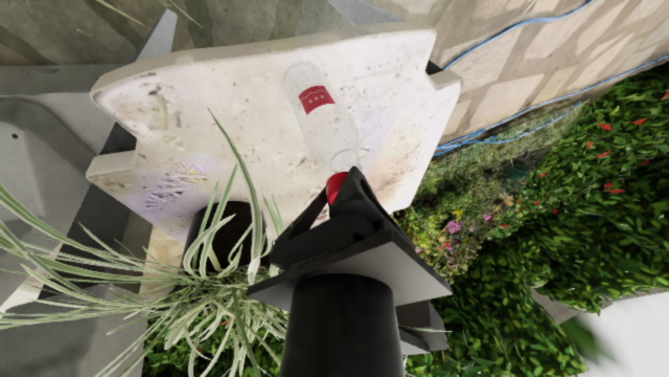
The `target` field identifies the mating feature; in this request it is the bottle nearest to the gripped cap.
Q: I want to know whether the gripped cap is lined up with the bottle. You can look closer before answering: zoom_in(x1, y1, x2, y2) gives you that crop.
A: zoom_in(300, 120, 410, 230)
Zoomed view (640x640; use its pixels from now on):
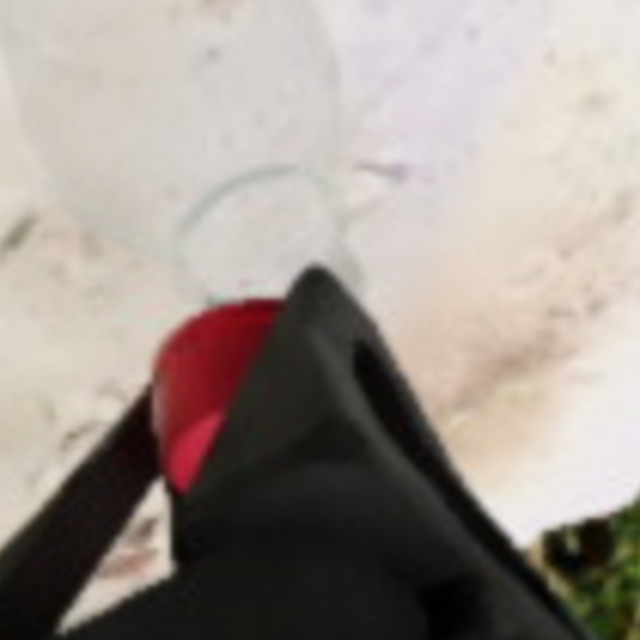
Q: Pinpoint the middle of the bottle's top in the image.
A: (295, 308)
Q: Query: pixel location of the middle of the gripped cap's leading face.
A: (250, 365)
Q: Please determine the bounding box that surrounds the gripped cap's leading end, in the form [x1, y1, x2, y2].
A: [149, 297, 350, 424]
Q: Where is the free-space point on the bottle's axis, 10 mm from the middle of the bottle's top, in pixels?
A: (319, 352)
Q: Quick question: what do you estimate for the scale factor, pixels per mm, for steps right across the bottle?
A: 6.1
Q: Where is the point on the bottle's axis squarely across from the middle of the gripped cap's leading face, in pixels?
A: (319, 352)
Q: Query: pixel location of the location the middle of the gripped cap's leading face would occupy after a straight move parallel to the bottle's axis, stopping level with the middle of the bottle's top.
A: (228, 320)
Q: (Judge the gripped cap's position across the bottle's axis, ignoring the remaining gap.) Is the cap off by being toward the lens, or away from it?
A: Toward the lens, 5 mm.
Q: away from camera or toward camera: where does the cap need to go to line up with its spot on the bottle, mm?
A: away from camera, 5 mm
